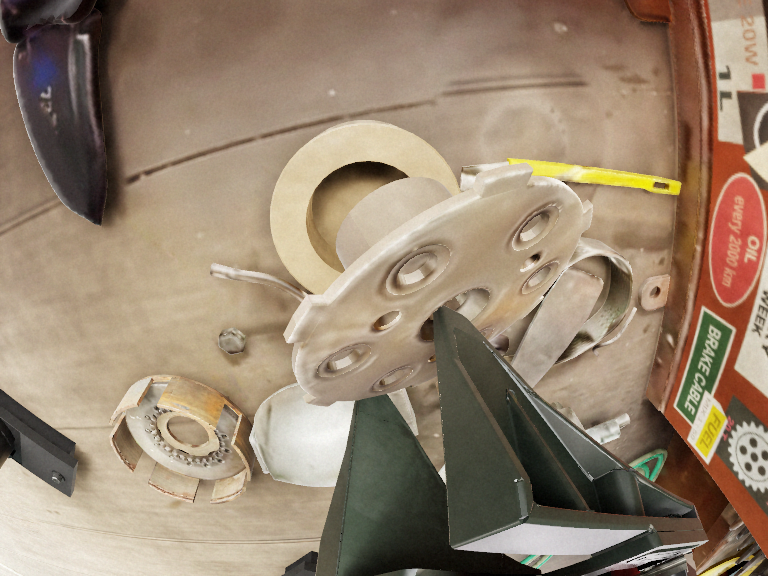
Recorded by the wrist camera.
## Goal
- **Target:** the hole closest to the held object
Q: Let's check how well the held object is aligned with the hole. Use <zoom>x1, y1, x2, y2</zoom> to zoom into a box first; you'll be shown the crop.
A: <zoom>280, 150, 530, 400</zoom>
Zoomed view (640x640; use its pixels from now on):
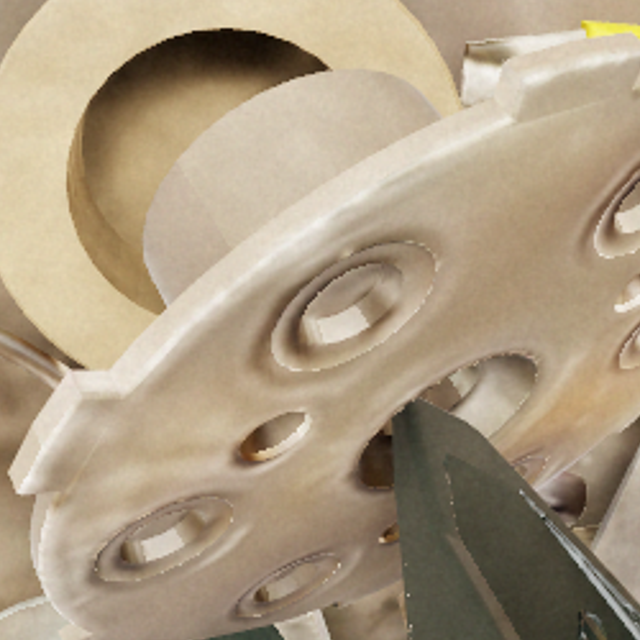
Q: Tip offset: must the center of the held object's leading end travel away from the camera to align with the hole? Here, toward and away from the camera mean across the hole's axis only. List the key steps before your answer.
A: Leading end at (294, 197), hole at (223, 184)
Gap along the axis ≈ 20.9 mm
Pushed straight in, it lands at (282, 160)
Its miss has a component of 11.7 px towards the camera
Scale that way ≈ 5.77 px/mm
Offset = 11.7 / 5.77 = 2.0 mm
=> yes
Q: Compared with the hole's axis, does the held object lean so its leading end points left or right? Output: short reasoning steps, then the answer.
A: Leading end at (294, 197)
30 mm back along its center line: (399, 350)
If it were straight, that would be at (319, 271)
The difference has a component of 69.1 px right
At about 7.97 px/mm, that's 69.1 / 7.97 = 8.7 mm
Its rear end leans asin(8.7 / 30) = 17° that way, so its leading end points left
=> left
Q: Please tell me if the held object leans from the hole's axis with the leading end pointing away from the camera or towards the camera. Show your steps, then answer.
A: Leading end at (294, 197)
30 mm back along its center line: (399, 350)
If it were straight, that would be at (319, 271)
The difference has a component of 115.2 px away from the camera
At about 7.26 px/mm, that's 115.2 / 7.26 = 15.9 mm
Its rear end leans asin(15.9 / 30) = 32° that way, so its leading end points towards the camera
=> towards
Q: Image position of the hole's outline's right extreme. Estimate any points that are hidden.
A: (378, 152)
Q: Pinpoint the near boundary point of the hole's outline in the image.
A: (188, 31)
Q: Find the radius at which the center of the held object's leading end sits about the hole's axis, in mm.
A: 10.6 mm
